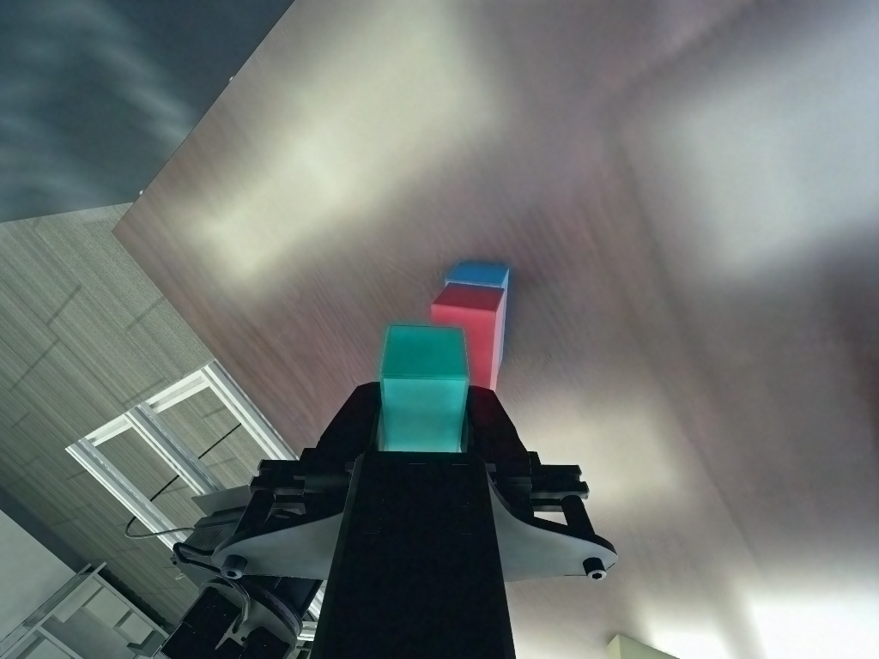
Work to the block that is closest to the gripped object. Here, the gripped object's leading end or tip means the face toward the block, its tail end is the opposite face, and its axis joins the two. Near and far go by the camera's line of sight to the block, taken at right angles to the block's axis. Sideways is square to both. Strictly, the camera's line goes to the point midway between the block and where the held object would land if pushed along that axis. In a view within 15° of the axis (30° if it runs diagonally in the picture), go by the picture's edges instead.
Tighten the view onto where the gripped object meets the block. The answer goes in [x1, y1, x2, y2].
[320, 240, 600, 520]
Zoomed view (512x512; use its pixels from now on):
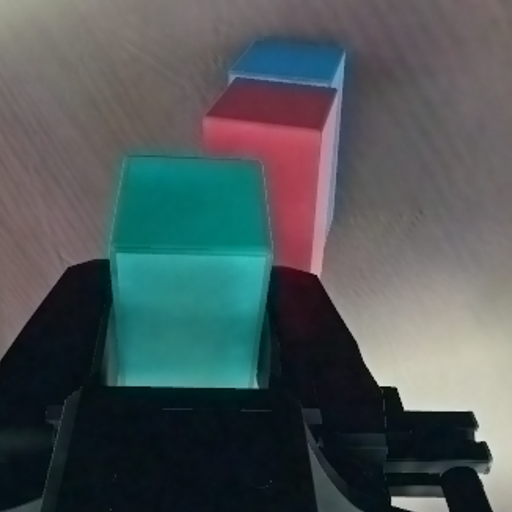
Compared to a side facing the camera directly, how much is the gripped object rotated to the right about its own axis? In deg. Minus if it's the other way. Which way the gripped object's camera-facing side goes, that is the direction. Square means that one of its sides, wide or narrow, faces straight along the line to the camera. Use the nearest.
0
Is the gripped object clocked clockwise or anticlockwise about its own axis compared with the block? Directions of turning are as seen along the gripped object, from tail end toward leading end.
clockwise
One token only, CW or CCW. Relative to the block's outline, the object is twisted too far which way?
CW
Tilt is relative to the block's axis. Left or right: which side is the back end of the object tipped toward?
Right
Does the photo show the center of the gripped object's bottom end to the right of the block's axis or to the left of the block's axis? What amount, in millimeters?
11.8 mm left
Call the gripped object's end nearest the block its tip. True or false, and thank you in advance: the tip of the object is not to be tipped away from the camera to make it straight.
False
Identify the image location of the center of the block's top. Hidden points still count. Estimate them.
(257, 230)
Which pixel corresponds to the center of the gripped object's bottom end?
(191, 252)
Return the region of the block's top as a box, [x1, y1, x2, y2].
[201, 114, 324, 332]
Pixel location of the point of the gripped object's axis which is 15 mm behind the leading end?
(189, 302)
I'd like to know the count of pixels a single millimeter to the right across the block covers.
4.0
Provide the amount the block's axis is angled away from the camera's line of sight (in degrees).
36
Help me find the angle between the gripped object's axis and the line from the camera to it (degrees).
47
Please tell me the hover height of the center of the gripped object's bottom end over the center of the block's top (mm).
14.6
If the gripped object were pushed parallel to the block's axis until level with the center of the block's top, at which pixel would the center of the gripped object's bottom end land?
(210, 220)
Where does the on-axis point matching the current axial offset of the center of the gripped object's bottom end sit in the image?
(241, 264)
